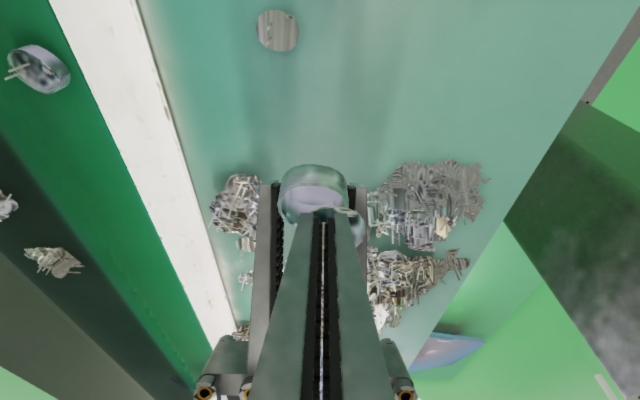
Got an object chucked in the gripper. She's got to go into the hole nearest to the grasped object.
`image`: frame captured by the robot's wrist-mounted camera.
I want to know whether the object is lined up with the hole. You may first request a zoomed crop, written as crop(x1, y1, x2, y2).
crop(240, 130, 420, 310)
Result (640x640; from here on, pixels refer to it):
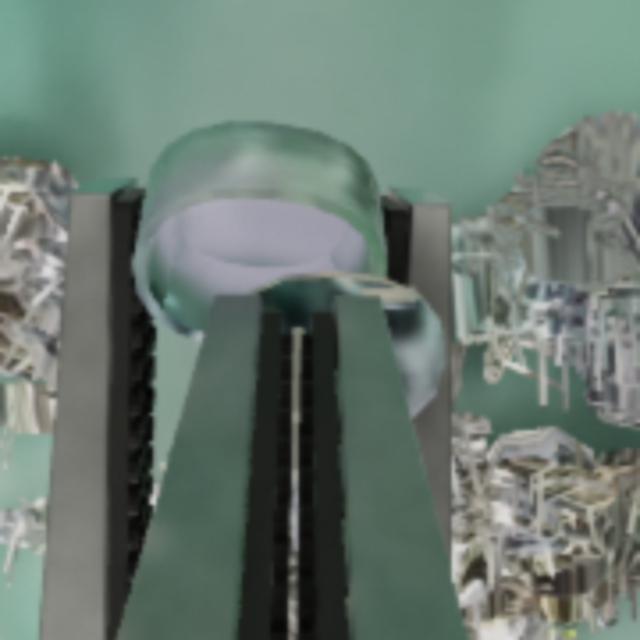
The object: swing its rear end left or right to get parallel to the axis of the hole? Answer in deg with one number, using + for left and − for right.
-1
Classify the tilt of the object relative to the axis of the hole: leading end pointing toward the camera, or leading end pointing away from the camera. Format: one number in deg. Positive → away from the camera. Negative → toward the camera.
13
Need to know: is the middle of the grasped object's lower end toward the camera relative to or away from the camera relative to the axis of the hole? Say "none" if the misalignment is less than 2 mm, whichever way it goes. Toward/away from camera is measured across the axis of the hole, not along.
Away
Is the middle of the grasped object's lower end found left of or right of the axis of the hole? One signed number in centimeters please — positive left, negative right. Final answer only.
-0.76
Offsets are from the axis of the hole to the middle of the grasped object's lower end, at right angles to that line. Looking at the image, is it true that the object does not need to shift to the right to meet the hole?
Yes
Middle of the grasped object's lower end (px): (331, 353)
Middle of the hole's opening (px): (259, 275)
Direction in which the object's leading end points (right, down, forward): [0.02, -0.45, 0.89]
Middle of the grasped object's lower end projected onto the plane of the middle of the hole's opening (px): (330, 320)
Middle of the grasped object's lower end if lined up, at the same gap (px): (258, 307)
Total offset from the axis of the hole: 1.03 cm
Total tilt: 13°
